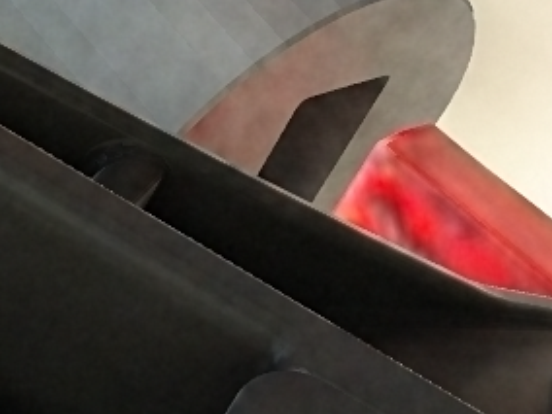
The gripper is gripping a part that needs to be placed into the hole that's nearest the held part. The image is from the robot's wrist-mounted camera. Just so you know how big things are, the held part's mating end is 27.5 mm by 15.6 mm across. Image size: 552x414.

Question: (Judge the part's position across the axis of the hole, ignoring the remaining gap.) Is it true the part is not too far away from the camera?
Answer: Yes
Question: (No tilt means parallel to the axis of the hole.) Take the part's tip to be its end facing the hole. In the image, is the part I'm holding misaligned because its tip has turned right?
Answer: No
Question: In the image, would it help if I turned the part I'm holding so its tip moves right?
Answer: Yes
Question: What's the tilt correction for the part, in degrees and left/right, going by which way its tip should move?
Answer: 8° right
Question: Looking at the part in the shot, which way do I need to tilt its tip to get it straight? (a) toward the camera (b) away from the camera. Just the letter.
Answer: b
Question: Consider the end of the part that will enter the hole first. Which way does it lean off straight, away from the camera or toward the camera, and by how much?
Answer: Toward the camera, 4°
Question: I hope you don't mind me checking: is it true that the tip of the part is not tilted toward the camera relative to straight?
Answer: No
